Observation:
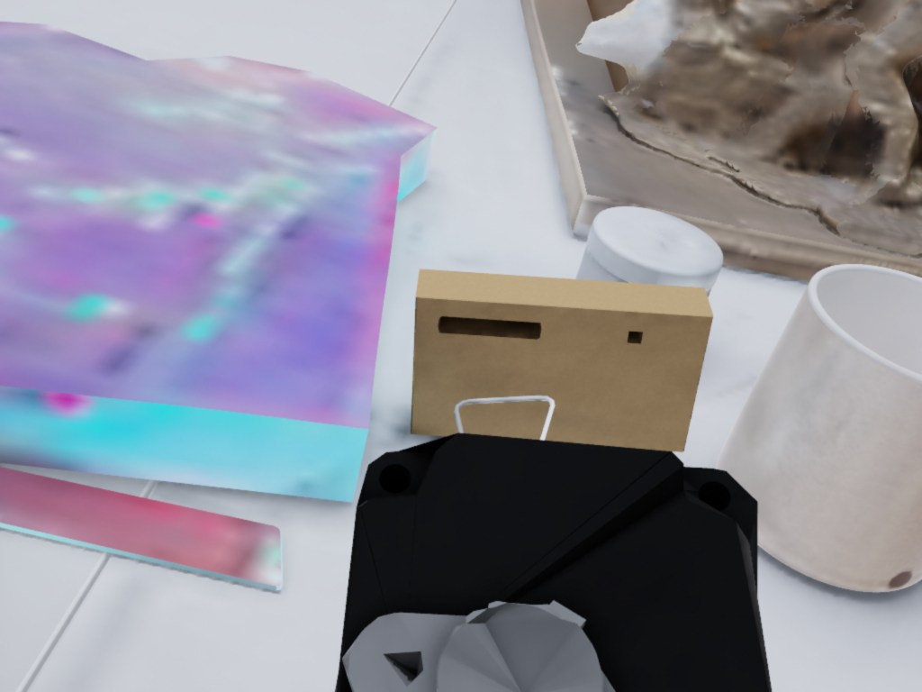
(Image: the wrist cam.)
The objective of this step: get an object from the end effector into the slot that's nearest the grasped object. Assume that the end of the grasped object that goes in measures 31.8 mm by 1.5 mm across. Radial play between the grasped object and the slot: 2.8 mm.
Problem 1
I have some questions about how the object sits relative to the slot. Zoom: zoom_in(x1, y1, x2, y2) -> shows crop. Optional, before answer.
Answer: zoom_in(400, 240, 630, 470)
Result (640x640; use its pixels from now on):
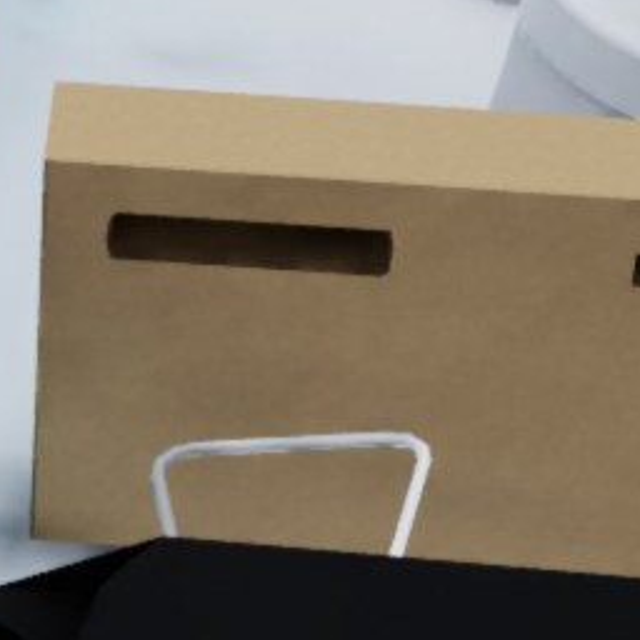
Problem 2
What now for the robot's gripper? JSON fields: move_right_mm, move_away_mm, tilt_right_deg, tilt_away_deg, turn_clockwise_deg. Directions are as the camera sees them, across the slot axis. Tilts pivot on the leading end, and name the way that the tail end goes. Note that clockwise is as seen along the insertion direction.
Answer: {"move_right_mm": -5.4, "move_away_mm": 5.7, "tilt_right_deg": 1, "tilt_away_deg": 2, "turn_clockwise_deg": 9}
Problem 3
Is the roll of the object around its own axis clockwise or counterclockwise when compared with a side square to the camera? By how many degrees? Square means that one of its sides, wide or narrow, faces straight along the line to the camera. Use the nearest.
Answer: 7° counterclockwise
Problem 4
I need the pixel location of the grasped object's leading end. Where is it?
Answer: (291, 440)
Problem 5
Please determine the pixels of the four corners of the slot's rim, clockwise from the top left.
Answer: (107, 211), (395, 230), (390, 277), (105, 258)
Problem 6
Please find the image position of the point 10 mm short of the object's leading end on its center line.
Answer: (289, 489)
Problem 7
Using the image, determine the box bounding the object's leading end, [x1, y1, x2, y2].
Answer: [171, 427, 412, 452]
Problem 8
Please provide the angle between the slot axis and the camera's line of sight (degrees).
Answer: 32
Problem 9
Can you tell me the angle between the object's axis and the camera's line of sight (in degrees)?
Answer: 34
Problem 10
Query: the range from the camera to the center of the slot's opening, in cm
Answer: 38.5 cm
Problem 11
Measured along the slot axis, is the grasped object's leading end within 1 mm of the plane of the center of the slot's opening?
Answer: no
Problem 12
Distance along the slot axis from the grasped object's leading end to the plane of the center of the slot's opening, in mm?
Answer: 51.0 mm
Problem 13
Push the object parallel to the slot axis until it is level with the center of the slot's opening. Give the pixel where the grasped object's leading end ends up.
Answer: (291, 208)
